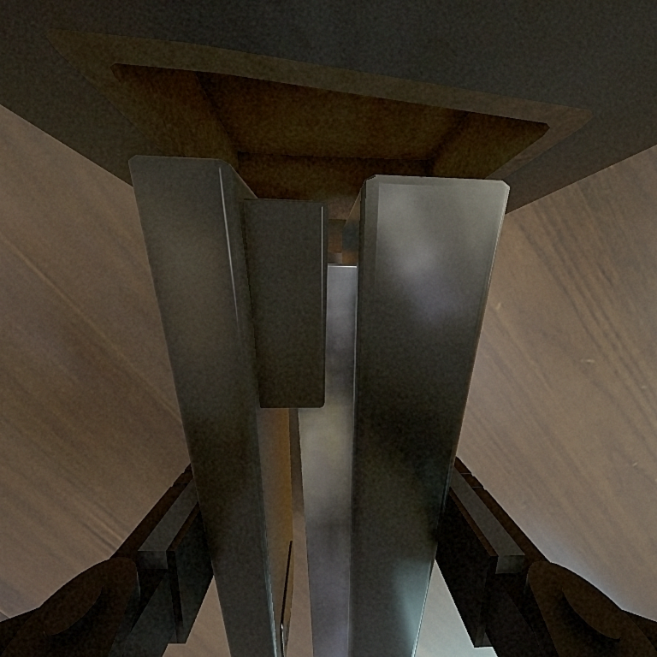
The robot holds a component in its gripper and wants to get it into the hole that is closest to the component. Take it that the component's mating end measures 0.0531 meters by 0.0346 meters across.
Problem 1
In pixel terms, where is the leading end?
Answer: (330, 207)
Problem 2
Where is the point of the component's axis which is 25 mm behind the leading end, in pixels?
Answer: (327, 321)
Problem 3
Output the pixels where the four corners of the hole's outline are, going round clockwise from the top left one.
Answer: (101, 61), (581, 107), (421, 224), (239, 215)
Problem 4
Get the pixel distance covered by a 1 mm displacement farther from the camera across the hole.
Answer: 2.9
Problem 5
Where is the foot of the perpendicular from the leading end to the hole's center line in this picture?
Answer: (340, 206)
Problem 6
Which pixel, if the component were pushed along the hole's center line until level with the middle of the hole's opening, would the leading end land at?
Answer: (330, 184)
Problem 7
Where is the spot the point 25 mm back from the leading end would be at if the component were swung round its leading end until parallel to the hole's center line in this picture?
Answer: (327, 324)
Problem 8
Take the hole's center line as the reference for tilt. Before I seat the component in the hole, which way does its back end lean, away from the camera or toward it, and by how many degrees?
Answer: Away from the camera, by 7.2 degrees.
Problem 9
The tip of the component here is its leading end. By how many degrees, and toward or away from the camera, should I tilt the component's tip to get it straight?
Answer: 7.2 degrees, away from the camera.
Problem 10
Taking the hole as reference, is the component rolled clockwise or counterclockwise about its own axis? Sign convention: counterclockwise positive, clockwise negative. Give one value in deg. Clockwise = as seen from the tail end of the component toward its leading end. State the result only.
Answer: 1.3
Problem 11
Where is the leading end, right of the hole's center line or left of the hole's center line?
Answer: Left
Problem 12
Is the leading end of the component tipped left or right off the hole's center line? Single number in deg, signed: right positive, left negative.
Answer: 0.1
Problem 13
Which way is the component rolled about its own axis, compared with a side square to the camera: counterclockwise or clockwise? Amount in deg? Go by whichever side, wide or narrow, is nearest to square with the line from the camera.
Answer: 2.1° clockwise
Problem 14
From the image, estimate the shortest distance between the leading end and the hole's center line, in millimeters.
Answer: 2.1
